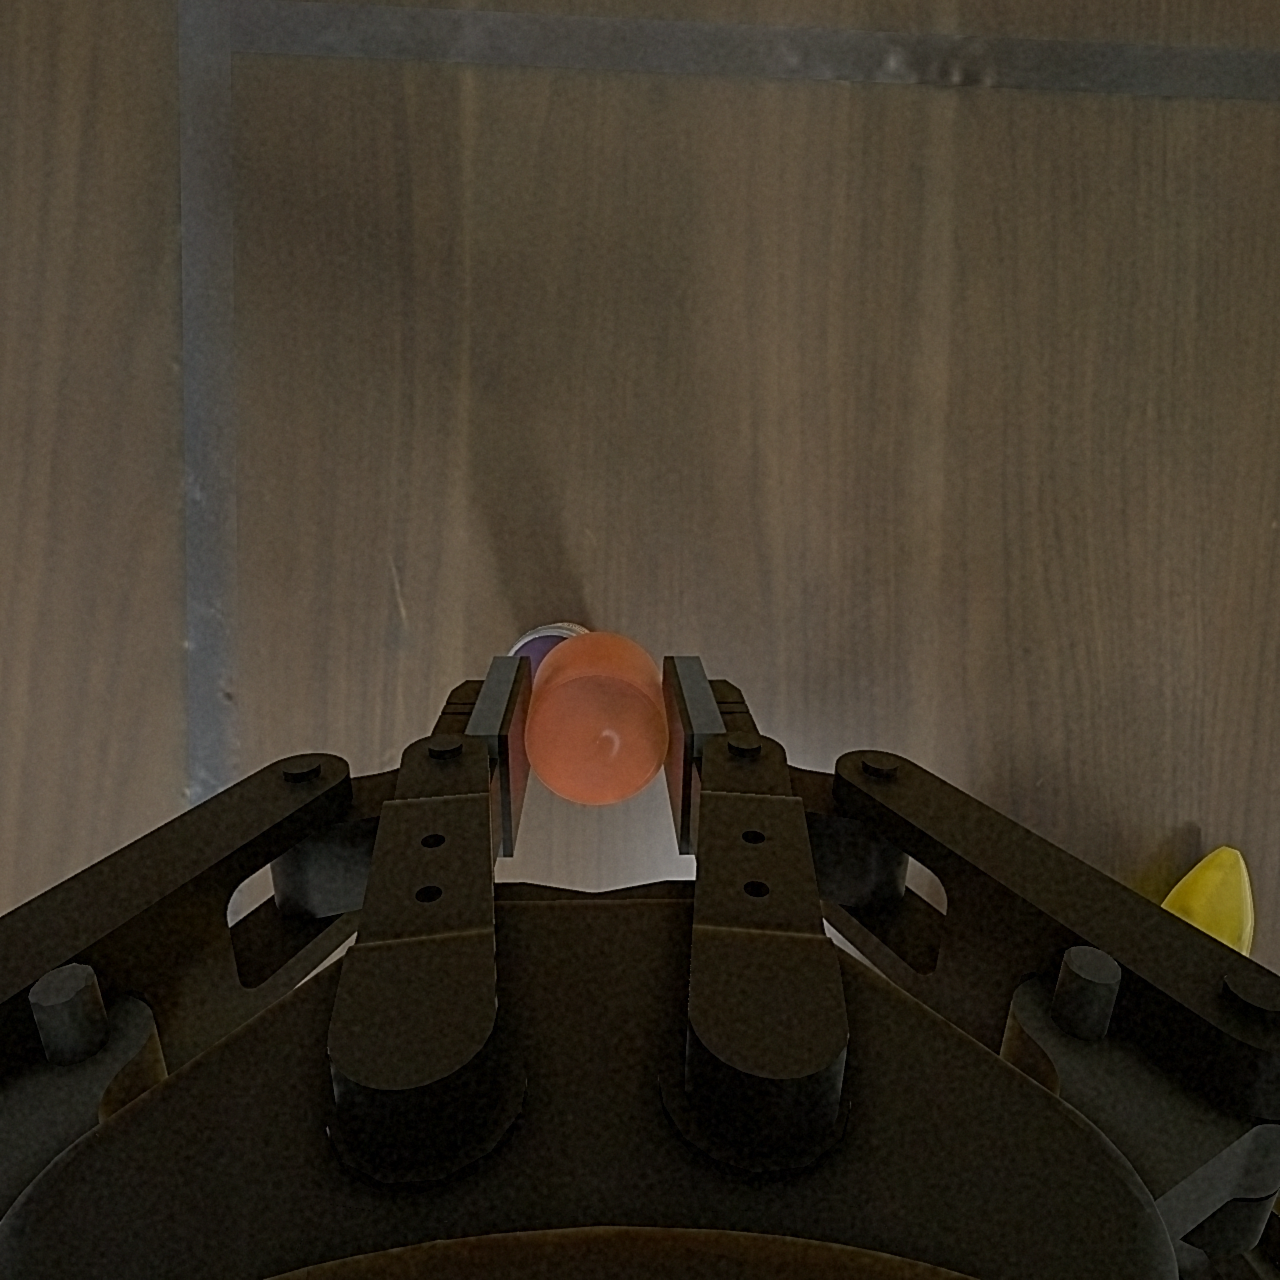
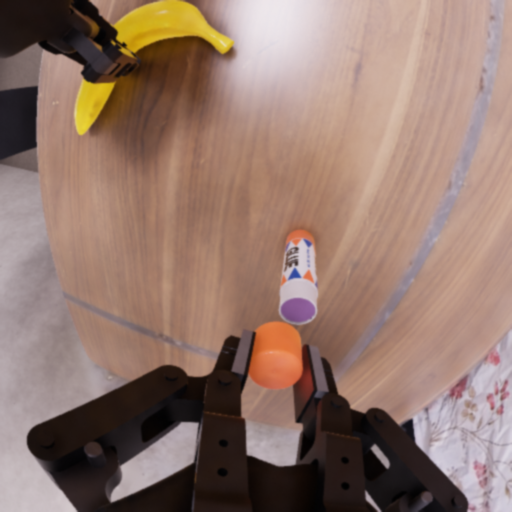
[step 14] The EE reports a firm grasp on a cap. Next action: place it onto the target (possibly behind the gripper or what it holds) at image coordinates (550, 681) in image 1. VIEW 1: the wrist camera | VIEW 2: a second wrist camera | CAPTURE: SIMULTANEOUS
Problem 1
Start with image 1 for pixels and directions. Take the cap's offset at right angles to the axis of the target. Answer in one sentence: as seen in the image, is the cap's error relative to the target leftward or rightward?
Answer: Its error is rightward.
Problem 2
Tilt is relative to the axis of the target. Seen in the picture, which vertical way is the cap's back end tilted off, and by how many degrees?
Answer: Down, 15°
